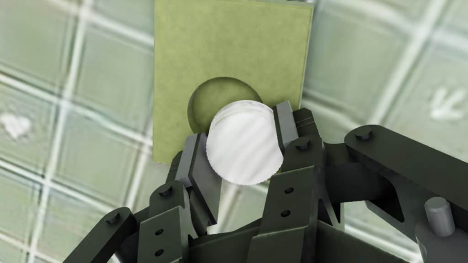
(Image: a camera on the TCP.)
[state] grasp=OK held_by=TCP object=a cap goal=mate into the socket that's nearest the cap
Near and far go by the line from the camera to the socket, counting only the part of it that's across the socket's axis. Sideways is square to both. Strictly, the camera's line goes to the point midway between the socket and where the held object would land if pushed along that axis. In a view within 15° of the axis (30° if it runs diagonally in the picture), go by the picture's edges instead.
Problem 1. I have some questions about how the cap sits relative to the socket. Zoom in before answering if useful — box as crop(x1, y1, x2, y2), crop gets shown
crop(120, 20, 350, 250)
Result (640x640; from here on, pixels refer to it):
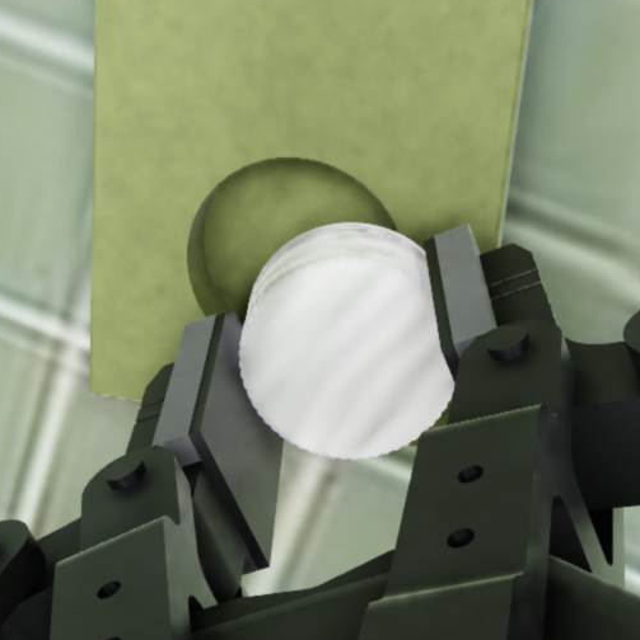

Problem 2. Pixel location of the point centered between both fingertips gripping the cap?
[351, 348]

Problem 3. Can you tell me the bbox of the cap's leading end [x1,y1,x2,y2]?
[249, 222, 455, 413]

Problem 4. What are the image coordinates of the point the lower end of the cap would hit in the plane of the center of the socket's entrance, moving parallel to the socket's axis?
[361, 301]

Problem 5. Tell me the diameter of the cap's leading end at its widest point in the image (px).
207

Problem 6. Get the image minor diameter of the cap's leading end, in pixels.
190

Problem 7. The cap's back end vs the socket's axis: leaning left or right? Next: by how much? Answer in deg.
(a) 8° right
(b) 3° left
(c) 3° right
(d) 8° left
a

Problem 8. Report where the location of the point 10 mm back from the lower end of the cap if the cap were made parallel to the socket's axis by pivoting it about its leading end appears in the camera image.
[339, 345]

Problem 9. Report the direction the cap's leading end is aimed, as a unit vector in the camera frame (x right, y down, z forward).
[0.05, -0.37, 0.93]

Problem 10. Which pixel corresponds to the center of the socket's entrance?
[294, 266]

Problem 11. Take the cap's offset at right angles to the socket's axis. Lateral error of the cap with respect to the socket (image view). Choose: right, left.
Right

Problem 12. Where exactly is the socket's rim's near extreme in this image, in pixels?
[348, 173]

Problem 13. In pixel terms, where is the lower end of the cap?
[351, 320]
